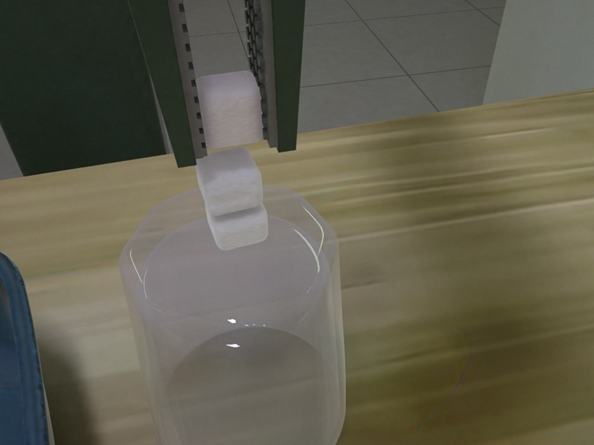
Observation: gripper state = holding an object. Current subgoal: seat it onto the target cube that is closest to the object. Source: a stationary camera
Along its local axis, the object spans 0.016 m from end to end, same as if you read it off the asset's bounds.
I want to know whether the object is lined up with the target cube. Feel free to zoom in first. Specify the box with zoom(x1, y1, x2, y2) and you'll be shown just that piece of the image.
zoom(150, 50, 320, 220)
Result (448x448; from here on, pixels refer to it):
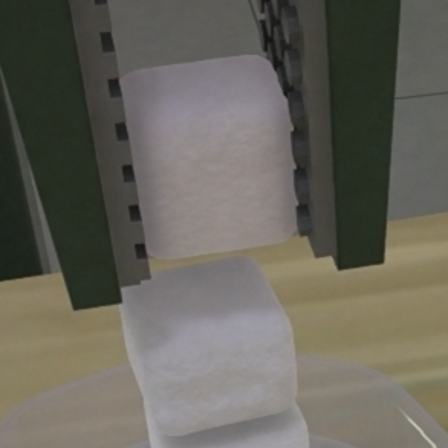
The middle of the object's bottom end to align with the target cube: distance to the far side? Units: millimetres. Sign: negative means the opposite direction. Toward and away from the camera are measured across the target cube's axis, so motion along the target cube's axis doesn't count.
-1
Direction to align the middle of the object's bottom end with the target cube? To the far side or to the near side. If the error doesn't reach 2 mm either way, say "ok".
ok
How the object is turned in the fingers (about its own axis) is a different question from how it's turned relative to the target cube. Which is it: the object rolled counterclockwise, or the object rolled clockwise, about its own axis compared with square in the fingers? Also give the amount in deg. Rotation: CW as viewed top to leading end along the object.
Counterclockwise, 1°
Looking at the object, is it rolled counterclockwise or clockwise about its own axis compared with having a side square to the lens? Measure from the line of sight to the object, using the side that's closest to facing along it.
Counterclockwise
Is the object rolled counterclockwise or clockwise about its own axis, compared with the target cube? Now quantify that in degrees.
Clockwise, 5°
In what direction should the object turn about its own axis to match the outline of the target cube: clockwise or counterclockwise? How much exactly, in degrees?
Counterclockwise, 5°
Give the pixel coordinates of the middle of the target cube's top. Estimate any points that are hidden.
(202, 295)
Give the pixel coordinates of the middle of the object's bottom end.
(215, 228)
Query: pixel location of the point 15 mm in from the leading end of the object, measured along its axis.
(200, 94)
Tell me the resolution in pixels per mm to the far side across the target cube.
5.4
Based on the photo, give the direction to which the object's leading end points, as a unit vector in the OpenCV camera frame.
[0.01, 0.74, 0.67]
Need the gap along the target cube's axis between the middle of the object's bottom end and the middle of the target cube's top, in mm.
8 mm
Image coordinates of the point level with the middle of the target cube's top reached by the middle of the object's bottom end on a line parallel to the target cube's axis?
(222, 289)
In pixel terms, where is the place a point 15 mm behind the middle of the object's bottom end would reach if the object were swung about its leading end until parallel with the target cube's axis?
(200, 93)
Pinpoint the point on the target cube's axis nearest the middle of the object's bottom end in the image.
(194, 234)
